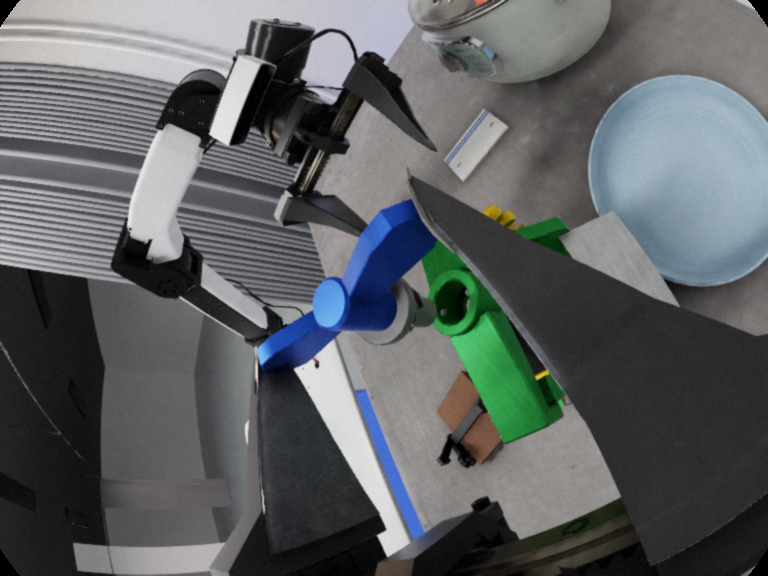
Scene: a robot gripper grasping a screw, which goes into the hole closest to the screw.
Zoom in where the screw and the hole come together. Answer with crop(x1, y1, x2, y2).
crop(290, 230, 510, 450)
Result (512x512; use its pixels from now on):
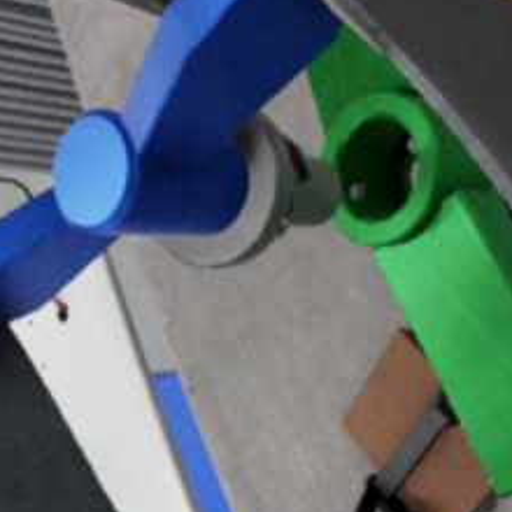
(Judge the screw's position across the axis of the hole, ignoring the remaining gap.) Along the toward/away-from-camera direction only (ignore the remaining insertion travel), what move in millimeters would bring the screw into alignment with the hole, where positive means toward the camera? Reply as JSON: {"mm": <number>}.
{"mm": -2.0}
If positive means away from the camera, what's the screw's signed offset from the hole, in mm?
-2.0 mm
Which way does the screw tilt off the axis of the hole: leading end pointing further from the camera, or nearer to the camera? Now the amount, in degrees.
14.2° further
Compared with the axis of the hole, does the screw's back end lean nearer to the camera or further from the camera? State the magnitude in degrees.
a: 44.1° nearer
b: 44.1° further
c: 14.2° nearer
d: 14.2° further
c
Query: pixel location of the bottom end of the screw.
[315, 192]
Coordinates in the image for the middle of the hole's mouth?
[373, 167]
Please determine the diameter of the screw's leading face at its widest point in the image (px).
69
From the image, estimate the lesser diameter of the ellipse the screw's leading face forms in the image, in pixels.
60
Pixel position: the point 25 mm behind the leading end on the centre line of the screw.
[228, 184]
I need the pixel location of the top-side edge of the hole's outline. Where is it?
[379, 114]
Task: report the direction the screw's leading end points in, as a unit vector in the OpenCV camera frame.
[0.61, 0.11, 0.78]
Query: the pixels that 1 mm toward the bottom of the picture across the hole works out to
5.3
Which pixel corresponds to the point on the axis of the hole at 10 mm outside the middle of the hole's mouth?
[338, 162]
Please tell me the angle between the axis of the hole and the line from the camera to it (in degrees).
40.3
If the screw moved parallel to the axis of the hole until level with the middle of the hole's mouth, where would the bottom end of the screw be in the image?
[378, 197]
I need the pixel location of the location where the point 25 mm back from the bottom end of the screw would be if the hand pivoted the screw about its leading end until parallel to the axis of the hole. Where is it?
[199, 180]
